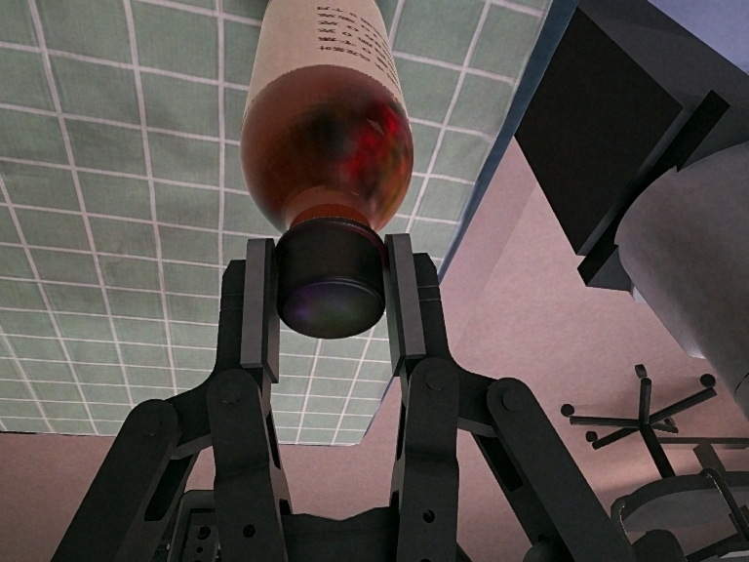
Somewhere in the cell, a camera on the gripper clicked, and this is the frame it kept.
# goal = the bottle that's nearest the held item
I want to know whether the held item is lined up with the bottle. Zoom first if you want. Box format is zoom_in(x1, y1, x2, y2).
zoom_in(240, 160, 420, 340)
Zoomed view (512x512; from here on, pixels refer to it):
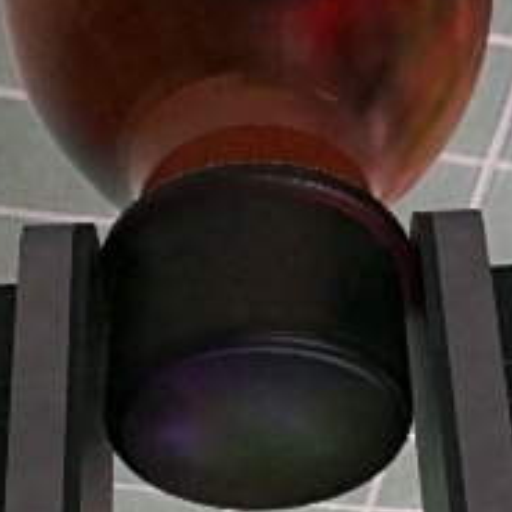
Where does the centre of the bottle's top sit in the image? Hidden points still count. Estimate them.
(257, 219)
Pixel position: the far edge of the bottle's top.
(259, 304)
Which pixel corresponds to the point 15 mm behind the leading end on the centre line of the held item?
(259, 386)
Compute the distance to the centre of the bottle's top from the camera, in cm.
15.5 cm
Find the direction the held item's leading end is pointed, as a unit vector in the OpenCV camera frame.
[-0.06, -0.78, 0.62]
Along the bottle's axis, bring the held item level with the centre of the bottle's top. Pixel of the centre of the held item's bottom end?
(257, 223)
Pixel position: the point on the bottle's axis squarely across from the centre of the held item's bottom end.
(259, 270)
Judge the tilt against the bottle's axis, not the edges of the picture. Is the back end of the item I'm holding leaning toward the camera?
No.
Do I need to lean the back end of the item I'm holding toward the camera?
Yes.
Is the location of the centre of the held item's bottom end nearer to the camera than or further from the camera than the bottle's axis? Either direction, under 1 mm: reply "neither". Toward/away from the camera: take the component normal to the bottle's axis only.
neither
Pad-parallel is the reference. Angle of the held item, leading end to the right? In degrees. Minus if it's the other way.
1.1
